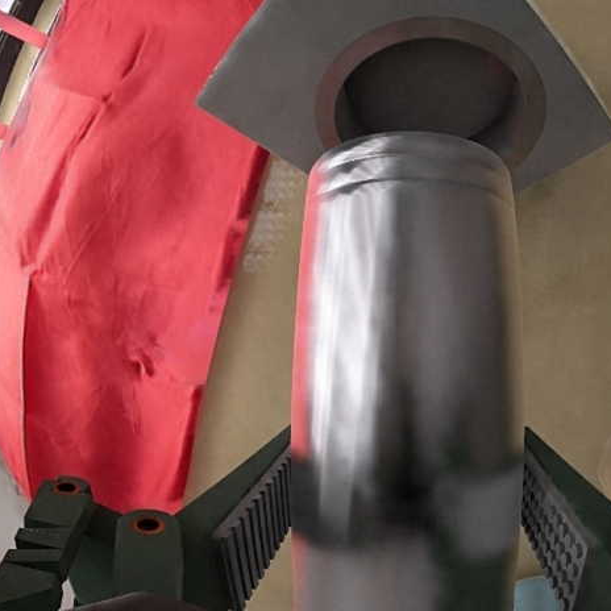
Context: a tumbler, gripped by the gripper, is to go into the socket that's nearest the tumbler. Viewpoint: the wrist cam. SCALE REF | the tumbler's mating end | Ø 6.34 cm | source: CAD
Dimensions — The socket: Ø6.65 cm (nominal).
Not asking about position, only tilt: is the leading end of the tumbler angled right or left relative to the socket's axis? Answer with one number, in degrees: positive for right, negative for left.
+1
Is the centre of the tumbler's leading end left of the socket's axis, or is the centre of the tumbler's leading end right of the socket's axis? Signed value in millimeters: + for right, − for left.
-7.6
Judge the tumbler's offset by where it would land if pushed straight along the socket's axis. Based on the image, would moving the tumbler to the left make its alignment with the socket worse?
Yes
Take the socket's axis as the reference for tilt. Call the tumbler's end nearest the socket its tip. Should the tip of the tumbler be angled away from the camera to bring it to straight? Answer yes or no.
yes
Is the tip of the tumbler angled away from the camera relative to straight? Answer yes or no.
no
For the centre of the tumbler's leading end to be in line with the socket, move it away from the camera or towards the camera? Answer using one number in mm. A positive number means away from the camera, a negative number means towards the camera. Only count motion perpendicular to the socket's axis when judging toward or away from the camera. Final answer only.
-5.6
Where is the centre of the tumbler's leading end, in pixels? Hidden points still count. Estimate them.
[409, 179]
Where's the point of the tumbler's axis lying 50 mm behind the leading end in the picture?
[408, 341]
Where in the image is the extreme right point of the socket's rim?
[526, 122]
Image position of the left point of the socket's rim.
[335, 127]
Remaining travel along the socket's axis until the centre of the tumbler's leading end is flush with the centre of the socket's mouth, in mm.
20.2 mm
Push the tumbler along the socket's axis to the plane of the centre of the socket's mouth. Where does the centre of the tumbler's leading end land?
[409, 136]
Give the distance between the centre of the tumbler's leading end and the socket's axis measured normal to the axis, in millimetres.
9.5 mm
